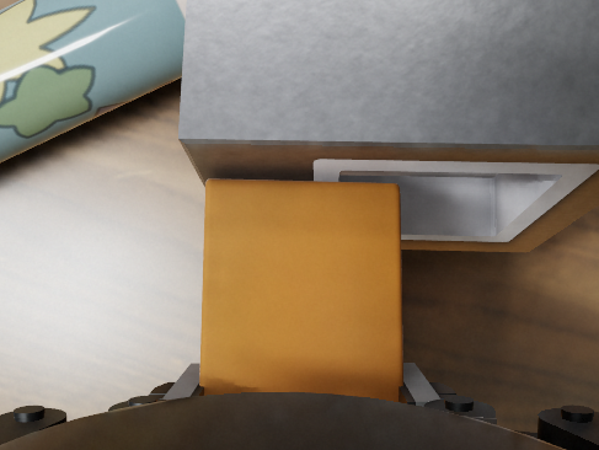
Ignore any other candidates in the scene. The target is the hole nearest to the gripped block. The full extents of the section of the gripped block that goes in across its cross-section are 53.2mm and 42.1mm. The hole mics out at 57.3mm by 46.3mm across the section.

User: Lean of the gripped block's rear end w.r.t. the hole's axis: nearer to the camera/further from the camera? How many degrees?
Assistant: 1° nearer
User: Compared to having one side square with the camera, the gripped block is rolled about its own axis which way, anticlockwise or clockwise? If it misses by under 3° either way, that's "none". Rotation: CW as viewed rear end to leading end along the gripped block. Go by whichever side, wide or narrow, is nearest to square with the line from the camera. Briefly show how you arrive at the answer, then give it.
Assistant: Across its leading end, its midline runs from (220, 209) to (387, 213)
Square to the camera, that would run from (220, 208) to (387, 214)
So it's rolled about 1° anticlockwise
Final answer: none
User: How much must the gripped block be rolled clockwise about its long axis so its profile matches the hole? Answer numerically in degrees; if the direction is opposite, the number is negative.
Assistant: -1
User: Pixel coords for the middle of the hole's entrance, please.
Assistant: (429, 208)
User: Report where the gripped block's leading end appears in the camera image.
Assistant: (303, 211)
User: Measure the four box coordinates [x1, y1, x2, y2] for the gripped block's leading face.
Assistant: [204, 175, 401, 238]
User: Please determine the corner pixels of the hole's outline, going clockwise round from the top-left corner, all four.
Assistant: (339, 170), (564, 174), (495, 236), (333, 232)
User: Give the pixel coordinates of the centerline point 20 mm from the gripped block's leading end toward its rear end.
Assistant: (300, 290)
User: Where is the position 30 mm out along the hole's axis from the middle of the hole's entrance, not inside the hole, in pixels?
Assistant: (428, 328)
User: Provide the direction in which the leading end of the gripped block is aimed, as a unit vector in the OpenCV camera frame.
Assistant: [0.04, -0.99, 0.16]
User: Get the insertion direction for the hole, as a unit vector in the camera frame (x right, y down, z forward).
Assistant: [0.04, -0.99, 0.15]
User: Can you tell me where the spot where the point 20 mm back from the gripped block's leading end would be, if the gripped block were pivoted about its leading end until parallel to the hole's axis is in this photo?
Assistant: (301, 290)
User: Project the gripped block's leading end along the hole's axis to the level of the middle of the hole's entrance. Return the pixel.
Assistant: (303, 204)
